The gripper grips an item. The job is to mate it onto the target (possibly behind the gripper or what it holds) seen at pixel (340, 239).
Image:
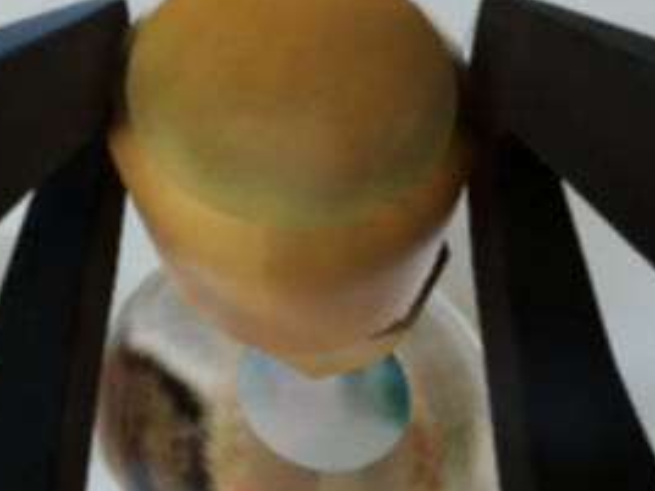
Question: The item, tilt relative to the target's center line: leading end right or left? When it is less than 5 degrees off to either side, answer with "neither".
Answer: neither
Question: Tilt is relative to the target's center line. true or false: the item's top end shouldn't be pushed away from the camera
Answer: true
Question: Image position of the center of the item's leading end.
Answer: (295, 215)
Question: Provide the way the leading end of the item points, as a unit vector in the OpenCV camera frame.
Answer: [-0.15, 0.44, 0.88]
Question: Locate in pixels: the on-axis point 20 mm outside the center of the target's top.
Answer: (359, 179)
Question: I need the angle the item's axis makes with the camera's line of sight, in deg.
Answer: 24.5 degrees
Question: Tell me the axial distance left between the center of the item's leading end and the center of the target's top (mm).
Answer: 8 mm
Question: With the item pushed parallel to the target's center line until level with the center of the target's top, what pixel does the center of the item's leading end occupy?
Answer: (293, 236)
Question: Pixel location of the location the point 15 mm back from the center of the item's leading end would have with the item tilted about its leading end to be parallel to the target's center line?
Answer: (303, 164)
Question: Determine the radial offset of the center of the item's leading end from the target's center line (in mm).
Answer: 6 mm
